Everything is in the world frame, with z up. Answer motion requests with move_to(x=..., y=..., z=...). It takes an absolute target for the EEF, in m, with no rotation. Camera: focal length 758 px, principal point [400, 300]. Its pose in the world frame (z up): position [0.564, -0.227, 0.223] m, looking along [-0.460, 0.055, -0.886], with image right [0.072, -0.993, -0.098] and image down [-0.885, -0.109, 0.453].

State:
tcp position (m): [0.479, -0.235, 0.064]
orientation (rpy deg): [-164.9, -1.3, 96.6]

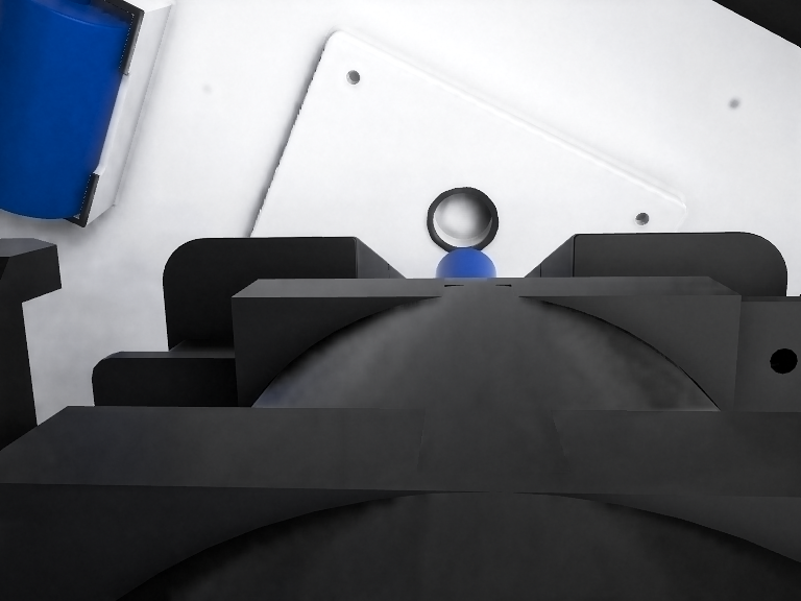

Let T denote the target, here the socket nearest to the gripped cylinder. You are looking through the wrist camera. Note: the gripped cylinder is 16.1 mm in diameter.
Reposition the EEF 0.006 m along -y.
move_to(x=0.479, y=-0.241, z=0.064)
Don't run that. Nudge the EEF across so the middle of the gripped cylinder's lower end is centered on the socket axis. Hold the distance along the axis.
move_to(x=0.484, y=-0.233, z=0.064)
